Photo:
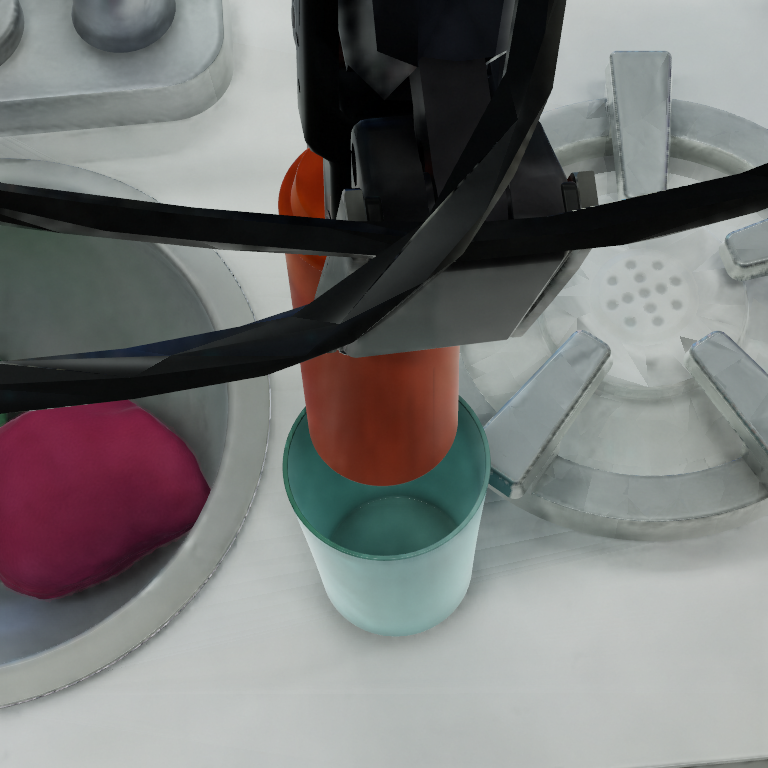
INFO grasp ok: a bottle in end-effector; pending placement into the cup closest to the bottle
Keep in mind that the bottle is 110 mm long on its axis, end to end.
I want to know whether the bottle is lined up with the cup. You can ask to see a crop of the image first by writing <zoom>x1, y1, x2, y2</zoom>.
<zoom>190, 230, 620, 660</zoom>
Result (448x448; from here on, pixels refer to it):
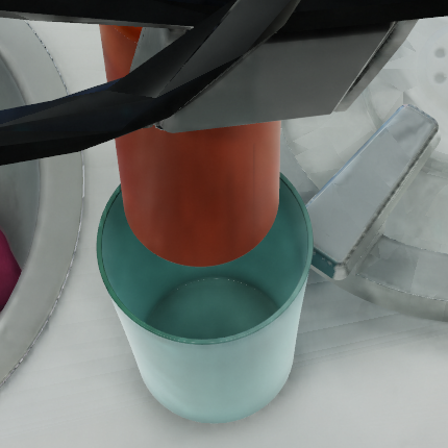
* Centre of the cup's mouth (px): [204, 241]
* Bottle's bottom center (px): [201, 200]
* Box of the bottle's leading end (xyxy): [124, 135, 278, 269]
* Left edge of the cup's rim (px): [101, 251]
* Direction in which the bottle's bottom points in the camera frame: [0.03, 0.51, 0.86]
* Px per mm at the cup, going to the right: 4.6
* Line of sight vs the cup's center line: 23°
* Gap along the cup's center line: 4 mm
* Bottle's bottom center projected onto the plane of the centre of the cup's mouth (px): [202, 208]
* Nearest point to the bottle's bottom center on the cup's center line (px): [203, 234]
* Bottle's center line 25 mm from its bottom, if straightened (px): [196, 150]

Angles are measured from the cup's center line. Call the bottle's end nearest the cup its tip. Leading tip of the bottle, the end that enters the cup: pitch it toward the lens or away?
Away

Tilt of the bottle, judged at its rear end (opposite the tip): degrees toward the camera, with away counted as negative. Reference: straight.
-5°

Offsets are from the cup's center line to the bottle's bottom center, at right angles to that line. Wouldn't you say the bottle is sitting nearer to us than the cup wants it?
No

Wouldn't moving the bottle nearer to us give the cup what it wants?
Yes
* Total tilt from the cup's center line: 5°
